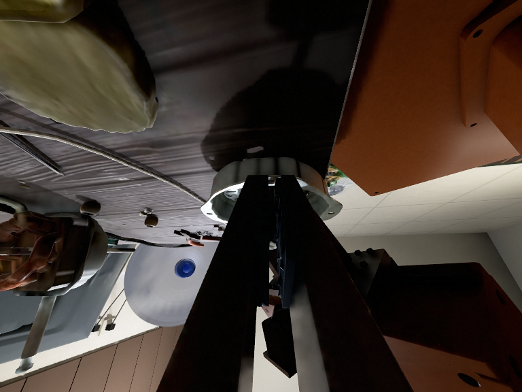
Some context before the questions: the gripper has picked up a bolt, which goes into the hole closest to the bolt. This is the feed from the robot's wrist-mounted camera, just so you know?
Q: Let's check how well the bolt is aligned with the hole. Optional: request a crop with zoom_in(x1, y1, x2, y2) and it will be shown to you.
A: zoom_in(220, 150, 320, 250)
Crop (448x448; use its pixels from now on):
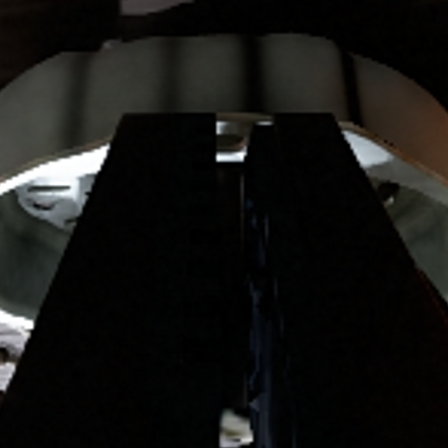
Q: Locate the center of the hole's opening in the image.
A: [225, 144]
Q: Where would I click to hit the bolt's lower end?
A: [224, 173]
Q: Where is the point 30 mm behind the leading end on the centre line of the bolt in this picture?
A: [227, 440]
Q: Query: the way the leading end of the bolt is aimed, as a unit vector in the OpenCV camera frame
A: [0.02, -0.89, 0.45]
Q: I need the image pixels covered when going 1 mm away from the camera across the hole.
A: 4.5
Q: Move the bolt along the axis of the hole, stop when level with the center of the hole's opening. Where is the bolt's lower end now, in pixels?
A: [224, 157]
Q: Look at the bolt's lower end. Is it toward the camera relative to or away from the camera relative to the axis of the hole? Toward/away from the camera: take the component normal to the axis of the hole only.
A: away
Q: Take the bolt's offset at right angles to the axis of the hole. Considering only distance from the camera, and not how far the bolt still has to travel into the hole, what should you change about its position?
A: Move it closer to the camera
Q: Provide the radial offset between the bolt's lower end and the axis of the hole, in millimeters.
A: 3 mm
